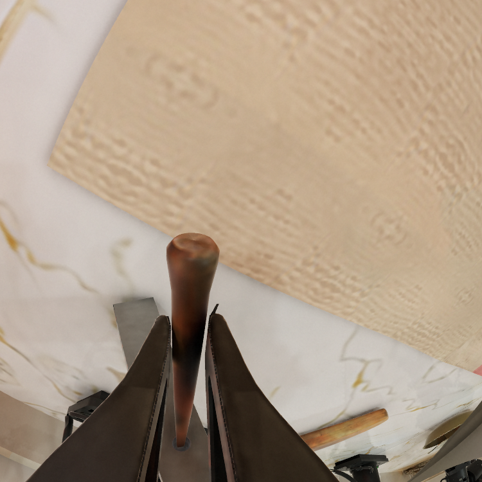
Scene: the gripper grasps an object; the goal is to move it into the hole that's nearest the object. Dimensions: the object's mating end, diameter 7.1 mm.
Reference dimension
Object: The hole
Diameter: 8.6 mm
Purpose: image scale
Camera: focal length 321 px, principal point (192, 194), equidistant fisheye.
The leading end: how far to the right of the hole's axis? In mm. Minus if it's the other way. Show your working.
Leading end at (180, 446), hole at (181, 443)
Gap along the axis ≈ 1.5 mm
Pushed straight in, it lands at (180, 447)
Its miss has a component of 0.5 px to the left
Scale that way ≈ 2.12 px/mm
Offset = 0.5 / 2.12 = 0.2 mm
Final answer: -0.2
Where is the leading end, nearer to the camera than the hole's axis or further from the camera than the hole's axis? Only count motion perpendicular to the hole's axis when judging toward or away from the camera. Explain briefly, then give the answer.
Leading end at (180, 446), hole at (181, 443)
Gap along the axis ≈ 1.5 mm
Pushed straight in, it lands at (180, 447)
Its miss has a component of 4.0 px nearer to the camera
Scale that way ≈ 1.84 px/mm
Offset = 4.0 / 1.84 = 2.2 mm
Final answer: nearer
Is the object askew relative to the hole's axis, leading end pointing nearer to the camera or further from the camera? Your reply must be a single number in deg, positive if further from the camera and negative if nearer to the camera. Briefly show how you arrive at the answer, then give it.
If it were straight, the object would be seen about 16° from end-on
It's seen about 27° from end-on
Its tail end leans 27 - 16 = 11° further from the camera, so its leading end points nearer to the camera
Final answer: -11
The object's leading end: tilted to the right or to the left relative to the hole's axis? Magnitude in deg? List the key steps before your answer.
Leading end at (180, 446)
50 mm back along its center line: (185, 387)
If it were straight, that would be at (182, 409)
The difference has a component of 1.2 px to the right
At about 2.83 px/mm, that's 1.2 / 2.83 = 0.4 mm
Its tail end leans asin(0.4 / 50) = 0° that way
Final answer: 0°
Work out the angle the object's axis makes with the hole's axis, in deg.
12°
